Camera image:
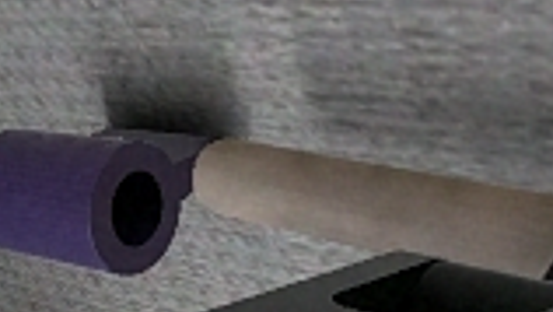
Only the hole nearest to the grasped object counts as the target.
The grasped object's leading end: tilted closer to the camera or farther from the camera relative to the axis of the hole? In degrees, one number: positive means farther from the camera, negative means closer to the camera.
+4

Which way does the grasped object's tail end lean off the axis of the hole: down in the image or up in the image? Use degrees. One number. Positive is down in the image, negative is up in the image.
+3

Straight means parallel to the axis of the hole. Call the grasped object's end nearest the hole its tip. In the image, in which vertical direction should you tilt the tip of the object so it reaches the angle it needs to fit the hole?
Down

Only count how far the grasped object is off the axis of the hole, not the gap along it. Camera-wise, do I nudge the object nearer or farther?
farther

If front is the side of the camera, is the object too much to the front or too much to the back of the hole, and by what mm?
Too much to the front, 2.4 mm.
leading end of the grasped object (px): (209, 172)
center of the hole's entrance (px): (137, 208)
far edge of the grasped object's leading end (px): (230, 176)
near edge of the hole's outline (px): (110, 205)
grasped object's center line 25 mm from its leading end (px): (309, 191)
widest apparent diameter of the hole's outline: 77 px
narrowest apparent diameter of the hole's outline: 51 px
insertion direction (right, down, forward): [-0.75, -0.11, 0.66]
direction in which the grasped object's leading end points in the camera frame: [-0.69, -0.15, 0.71]
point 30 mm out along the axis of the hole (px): (250, 227)
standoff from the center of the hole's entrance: 19.9 mm
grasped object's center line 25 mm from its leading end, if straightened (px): (316, 185)
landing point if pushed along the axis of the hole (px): (136, 163)
